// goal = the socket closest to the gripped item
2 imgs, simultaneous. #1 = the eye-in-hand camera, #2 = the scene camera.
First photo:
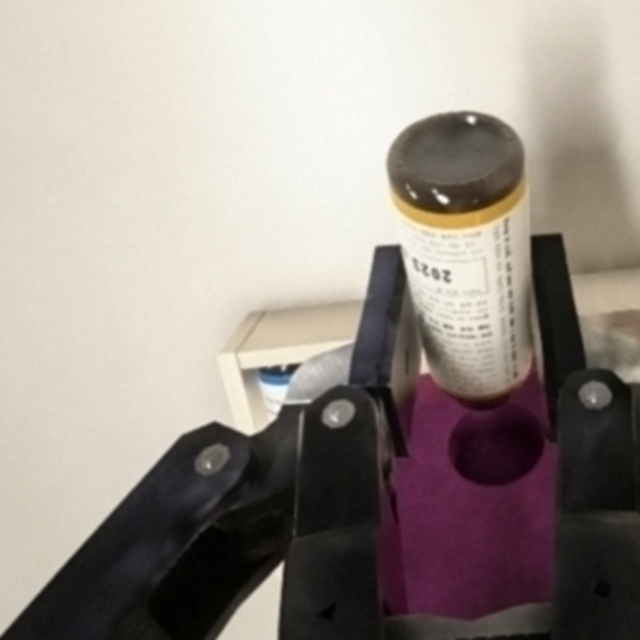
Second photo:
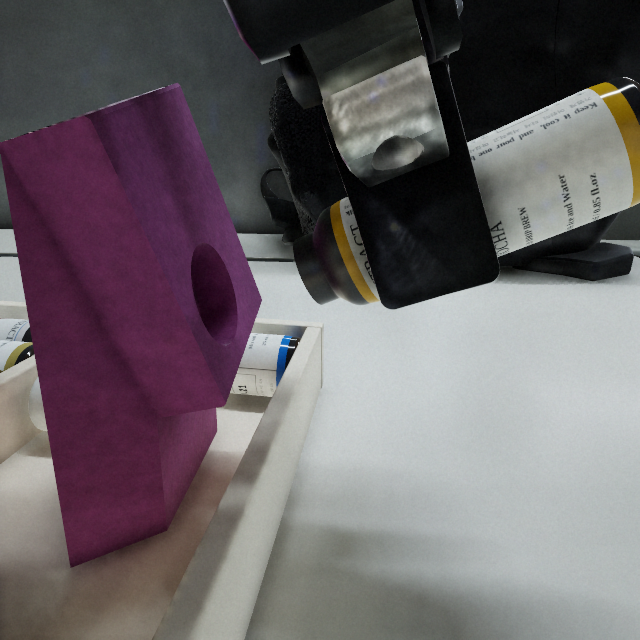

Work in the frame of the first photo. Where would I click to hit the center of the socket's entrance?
(496, 441)

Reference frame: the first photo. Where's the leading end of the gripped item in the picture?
(482, 379)

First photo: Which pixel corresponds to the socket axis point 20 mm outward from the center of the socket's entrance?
(485, 388)

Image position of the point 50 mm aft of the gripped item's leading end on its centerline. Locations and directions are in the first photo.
(464, 232)

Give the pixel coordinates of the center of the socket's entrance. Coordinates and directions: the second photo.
(216, 294)

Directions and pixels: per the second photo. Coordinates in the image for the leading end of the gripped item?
(310, 271)

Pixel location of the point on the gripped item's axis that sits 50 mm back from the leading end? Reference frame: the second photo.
(534, 178)

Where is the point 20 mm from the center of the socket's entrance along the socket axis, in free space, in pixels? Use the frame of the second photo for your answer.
(296, 275)

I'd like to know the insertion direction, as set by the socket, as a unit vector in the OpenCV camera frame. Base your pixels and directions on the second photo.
[-0.96, 0.20, 0.20]

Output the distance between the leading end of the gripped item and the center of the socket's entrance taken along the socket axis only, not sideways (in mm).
23.2 mm

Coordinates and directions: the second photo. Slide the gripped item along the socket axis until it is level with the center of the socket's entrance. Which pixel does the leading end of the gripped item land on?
(216, 293)

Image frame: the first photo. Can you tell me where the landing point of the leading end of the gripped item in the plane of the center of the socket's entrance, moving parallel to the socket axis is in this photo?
(495, 442)

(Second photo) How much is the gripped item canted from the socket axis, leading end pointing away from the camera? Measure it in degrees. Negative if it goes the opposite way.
6

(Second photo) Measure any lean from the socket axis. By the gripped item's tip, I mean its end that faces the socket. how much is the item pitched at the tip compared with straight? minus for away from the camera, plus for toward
-6°

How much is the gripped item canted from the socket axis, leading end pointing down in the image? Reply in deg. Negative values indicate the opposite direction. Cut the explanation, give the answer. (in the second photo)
9

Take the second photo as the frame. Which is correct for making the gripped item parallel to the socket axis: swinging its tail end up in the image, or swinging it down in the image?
down

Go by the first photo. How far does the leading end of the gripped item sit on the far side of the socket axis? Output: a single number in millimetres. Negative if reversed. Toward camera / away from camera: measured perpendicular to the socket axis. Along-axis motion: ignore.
-0.1
